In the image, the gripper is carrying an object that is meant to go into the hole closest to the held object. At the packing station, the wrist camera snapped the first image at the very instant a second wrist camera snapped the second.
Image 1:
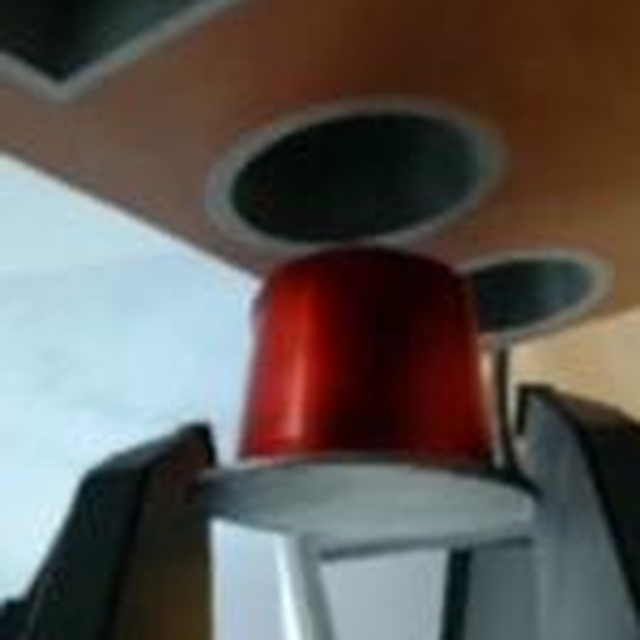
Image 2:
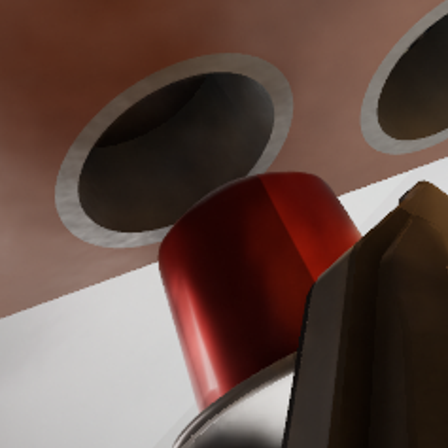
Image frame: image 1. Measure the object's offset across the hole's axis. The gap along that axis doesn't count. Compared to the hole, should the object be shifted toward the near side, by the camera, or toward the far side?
Toward the near side, 4.6 mm.

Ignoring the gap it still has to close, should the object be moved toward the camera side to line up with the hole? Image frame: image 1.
Yes

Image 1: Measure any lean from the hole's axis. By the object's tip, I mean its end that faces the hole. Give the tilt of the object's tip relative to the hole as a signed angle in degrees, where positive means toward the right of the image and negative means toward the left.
+10°

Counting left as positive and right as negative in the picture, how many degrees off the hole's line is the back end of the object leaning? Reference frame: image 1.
10°

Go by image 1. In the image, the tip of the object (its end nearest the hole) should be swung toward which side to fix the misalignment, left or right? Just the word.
left
